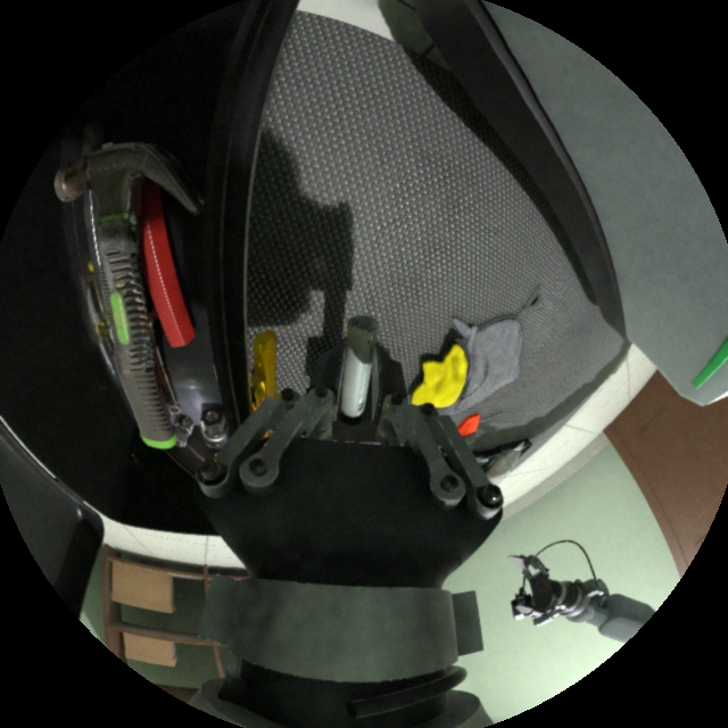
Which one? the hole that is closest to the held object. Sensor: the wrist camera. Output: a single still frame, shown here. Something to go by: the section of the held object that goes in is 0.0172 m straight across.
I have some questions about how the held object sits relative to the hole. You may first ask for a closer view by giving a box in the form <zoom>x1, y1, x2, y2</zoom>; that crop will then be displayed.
<zoom>290, 340, 410, 460</zoom>
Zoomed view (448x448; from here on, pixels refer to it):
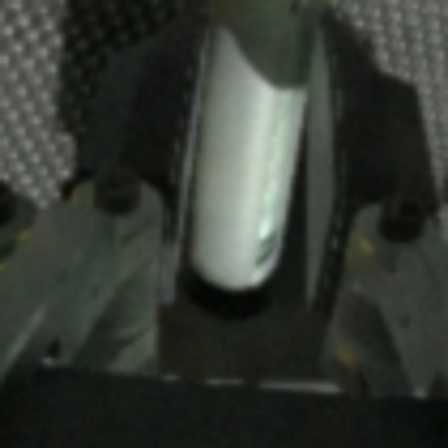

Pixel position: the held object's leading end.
(233, 256)

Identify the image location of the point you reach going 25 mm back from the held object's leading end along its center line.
(245, 164)

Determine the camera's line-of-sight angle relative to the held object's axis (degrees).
41.8

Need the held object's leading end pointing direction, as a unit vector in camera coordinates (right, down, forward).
[-0.12, 0.78, 0.62]

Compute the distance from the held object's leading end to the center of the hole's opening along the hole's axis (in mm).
1.6

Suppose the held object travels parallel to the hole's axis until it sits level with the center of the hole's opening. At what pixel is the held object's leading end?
(231, 261)

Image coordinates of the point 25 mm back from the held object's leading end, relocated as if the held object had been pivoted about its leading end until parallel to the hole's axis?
(257, 166)

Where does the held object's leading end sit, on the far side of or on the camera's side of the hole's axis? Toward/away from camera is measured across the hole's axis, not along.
Far side

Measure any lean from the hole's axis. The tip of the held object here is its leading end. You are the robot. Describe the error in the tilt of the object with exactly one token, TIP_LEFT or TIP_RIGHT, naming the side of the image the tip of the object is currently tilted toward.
TIP_RIGHT

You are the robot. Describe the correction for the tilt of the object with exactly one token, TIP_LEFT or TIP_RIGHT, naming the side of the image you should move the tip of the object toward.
TIP_LEFT
